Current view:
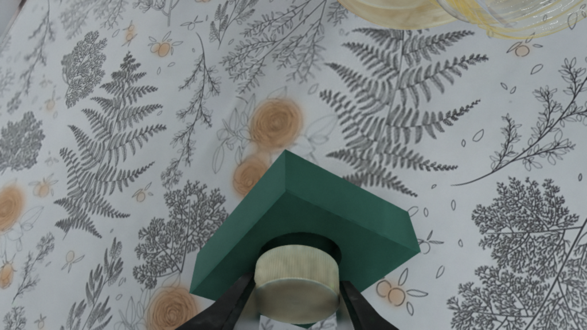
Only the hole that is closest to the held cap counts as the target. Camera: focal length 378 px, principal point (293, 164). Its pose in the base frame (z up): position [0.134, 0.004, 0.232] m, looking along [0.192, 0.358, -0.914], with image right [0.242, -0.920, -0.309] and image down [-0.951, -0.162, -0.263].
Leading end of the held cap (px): (297, 270)
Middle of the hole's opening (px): (299, 258)
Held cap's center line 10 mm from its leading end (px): (295, 294)
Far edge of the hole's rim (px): (300, 281)
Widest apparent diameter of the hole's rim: 84 px
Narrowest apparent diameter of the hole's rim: 49 px
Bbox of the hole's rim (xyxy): [258, 232, 341, 281]
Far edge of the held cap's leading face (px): (297, 292)
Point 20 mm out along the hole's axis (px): (301, 309)
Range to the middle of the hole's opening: 14.5 cm
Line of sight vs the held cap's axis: 56°
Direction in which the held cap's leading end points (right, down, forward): [0.05, -0.65, 0.76]
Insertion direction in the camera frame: [-0.02, -0.66, 0.75]
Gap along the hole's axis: 3.6 mm
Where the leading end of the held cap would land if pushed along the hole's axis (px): (296, 261)
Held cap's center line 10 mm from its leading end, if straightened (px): (297, 294)
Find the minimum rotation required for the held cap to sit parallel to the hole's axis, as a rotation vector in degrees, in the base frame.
[2, -1, 3]
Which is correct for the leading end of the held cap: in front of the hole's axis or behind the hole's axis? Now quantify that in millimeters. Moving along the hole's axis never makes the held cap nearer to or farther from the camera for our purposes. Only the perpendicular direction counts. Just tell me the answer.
1.8 mm behind
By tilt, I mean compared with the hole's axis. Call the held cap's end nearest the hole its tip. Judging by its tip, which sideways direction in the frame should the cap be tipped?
Left
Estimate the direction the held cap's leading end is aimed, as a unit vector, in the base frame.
[0.78, 0.33, -0.54]
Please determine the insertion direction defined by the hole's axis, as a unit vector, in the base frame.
[0.77, 0.39, -0.51]
